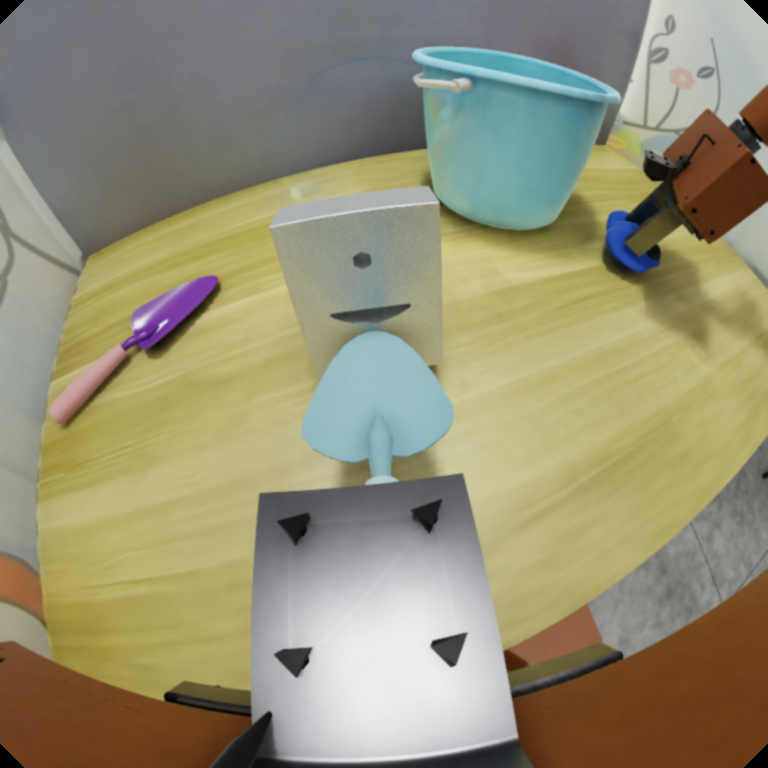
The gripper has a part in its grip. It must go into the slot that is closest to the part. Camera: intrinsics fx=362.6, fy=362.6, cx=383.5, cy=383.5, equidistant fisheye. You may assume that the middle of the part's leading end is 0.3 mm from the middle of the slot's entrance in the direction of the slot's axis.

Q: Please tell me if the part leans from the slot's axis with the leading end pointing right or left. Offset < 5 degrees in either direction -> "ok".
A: ok

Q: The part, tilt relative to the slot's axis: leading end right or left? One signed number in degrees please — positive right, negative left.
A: -1

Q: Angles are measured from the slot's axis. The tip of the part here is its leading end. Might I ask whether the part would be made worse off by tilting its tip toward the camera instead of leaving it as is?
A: Yes

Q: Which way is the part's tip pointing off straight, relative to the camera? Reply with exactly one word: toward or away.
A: toward

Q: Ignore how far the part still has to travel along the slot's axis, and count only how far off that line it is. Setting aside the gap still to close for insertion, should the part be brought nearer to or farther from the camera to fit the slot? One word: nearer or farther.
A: nearer

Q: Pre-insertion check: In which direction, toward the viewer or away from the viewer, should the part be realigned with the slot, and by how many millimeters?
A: Toward the viewer, 12.1 mm
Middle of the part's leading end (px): (371, 332)
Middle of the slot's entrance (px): (371, 316)
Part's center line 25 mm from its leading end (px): (373, 360)
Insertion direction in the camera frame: [-0.06, -0.72, 0.70]
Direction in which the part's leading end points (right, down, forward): [-0.07, -0.73, 0.68]
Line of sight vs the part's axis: 39 degrees
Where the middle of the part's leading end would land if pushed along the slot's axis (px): (371, 332)
